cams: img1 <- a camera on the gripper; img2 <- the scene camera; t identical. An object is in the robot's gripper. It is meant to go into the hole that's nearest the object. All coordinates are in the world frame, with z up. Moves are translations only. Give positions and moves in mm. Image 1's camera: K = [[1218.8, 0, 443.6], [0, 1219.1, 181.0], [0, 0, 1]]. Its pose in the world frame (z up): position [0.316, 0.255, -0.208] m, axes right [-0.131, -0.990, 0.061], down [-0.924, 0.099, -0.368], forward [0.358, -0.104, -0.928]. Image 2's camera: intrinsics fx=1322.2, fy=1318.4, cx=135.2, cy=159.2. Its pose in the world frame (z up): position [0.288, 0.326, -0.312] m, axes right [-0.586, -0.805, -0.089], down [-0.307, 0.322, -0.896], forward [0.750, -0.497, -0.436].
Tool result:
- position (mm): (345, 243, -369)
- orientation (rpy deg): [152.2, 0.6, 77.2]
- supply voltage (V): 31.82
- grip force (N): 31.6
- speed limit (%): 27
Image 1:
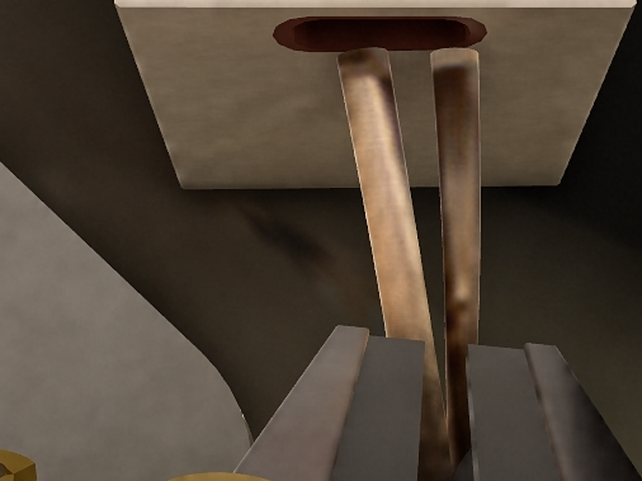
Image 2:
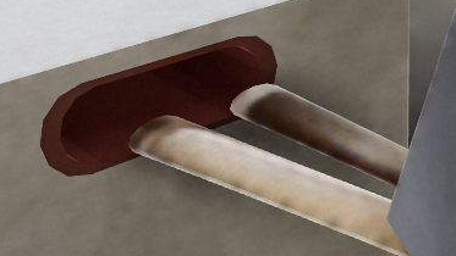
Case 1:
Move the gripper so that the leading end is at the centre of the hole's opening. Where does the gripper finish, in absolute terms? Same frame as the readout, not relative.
(347, 247, -367)

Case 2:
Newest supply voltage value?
31.82 V
